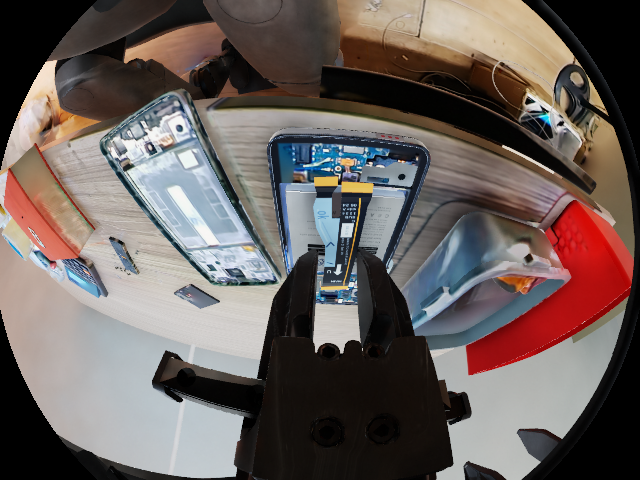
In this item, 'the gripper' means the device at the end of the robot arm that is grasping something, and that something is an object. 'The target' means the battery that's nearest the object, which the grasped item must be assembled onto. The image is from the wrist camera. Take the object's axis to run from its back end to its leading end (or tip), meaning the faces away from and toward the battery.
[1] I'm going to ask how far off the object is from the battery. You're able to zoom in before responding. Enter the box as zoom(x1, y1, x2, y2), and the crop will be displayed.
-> zoom(230, 110, 470, 350)
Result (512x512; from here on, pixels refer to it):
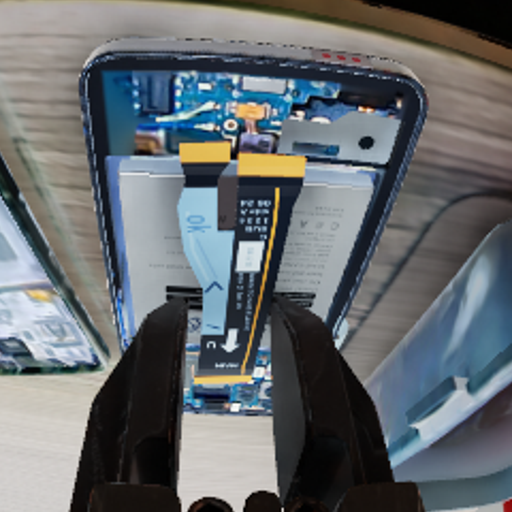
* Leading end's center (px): [236, 296]
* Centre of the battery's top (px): [236, 277]
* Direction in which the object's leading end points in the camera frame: [0.02, -0.76, 0.64]
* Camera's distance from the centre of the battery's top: 13.2 cm
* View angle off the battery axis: 50°
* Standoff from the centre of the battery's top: 10.3 mm
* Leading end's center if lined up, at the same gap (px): [236, 307]
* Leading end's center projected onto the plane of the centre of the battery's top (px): [235, 266]
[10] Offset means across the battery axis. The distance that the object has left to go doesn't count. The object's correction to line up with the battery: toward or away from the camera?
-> Away
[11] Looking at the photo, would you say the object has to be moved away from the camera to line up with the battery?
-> Yes
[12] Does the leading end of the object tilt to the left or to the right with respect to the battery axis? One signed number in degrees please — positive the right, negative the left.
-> -1
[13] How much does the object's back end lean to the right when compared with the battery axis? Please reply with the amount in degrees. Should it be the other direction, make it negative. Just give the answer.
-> 1
